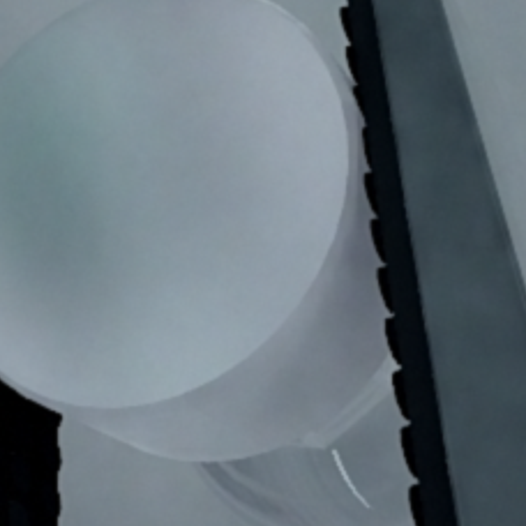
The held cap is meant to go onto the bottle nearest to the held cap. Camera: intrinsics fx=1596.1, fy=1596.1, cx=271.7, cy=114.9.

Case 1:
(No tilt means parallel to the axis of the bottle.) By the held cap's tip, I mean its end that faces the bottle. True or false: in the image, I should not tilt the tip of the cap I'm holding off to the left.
False
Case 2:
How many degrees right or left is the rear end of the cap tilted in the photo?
11° left.
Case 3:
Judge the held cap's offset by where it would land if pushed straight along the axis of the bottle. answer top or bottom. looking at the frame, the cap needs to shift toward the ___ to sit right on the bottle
top
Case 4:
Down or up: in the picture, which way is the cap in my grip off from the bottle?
down
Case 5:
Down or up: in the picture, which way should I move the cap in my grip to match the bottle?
up
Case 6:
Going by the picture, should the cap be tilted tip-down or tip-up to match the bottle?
tip-up
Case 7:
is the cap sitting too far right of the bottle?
yes
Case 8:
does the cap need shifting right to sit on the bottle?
no
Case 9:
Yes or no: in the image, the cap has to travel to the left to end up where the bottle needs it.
Yes
